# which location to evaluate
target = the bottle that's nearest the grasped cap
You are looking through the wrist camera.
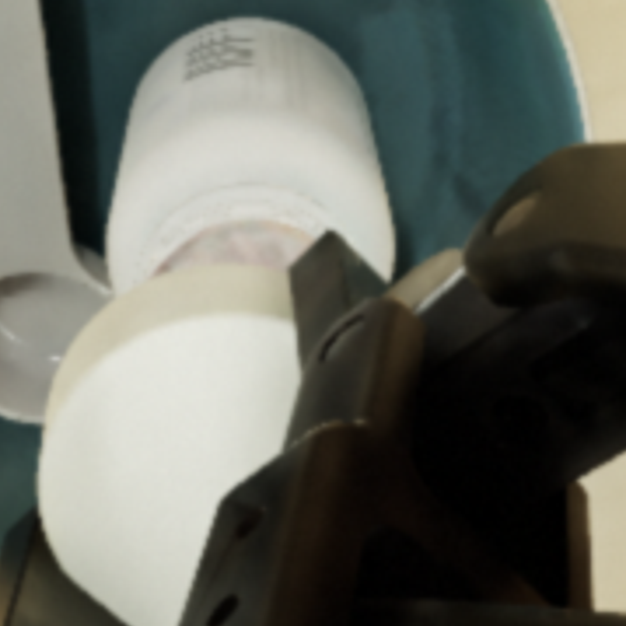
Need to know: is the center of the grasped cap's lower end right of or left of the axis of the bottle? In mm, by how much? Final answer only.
Left, 3.8 mm
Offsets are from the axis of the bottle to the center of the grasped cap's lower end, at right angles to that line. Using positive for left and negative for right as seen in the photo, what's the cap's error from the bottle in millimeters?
+3.8 mm
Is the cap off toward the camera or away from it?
toward
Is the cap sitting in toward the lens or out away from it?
in
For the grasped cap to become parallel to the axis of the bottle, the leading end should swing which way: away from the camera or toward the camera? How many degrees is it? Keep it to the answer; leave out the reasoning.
Toward, 7°
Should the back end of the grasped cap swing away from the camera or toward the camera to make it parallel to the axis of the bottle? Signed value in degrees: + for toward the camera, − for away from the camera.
-7
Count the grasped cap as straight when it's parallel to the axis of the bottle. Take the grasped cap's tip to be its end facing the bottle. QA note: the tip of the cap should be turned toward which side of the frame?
Right
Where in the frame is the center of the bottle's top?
(251, 329)
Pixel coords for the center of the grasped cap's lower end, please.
(224, 430)
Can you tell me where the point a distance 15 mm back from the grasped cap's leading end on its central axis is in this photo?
(230, 486)
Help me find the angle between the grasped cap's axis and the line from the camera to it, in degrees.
25°
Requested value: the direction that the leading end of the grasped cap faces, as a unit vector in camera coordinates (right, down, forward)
[-0.08, -0.41, 0.91]
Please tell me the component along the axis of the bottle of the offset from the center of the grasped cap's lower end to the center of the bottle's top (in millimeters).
49.6 mm
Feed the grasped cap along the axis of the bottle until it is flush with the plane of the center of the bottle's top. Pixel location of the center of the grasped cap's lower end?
(227, 259)
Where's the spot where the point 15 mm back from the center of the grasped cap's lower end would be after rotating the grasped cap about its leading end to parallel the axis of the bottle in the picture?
(223, 500)
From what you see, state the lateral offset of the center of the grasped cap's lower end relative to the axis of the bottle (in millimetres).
12.8 mm
